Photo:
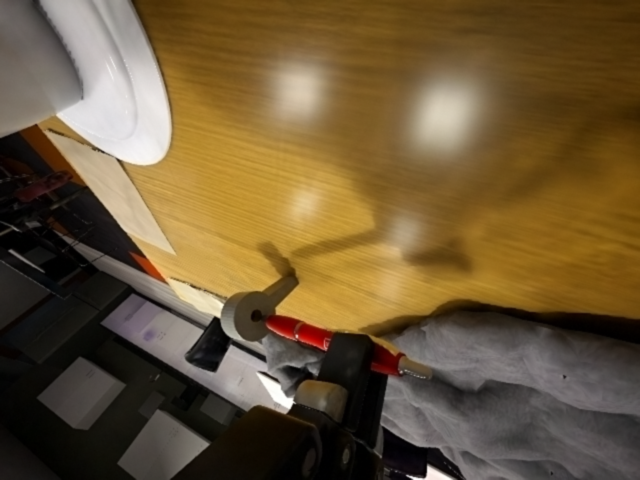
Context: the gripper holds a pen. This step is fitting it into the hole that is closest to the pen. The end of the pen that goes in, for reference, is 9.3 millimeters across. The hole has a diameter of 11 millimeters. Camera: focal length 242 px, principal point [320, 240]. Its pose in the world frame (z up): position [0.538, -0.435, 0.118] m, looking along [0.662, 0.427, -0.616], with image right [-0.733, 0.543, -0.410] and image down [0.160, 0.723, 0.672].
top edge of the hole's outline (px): [257, 309]
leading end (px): [262, 318]

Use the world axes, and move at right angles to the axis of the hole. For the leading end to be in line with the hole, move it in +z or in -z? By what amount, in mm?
2.1 mm -z
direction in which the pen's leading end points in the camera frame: [-0.68, 0.07, 0.73]
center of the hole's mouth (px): [256, 315]

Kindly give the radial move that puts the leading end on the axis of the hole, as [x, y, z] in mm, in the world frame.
[0.0, 1.0, -2.1]
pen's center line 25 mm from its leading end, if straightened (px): [281, 319]
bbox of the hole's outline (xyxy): [250, 309, 261, 322]

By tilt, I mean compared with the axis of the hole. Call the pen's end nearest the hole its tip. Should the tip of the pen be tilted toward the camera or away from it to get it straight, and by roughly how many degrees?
Toward the camera, 3°
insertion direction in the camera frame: [-0.73, 0.16, 0.66]
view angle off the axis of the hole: 33 degrees

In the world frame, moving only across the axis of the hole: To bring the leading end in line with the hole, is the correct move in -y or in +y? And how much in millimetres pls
1.0 mm +y

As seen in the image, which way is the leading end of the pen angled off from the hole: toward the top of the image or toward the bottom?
top

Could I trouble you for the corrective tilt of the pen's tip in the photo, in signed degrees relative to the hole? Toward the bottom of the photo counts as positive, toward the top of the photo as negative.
+6°

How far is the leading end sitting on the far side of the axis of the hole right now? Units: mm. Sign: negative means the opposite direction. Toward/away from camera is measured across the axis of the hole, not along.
-2.0
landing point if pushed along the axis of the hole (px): [254, 317]
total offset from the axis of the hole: 2.4 mm
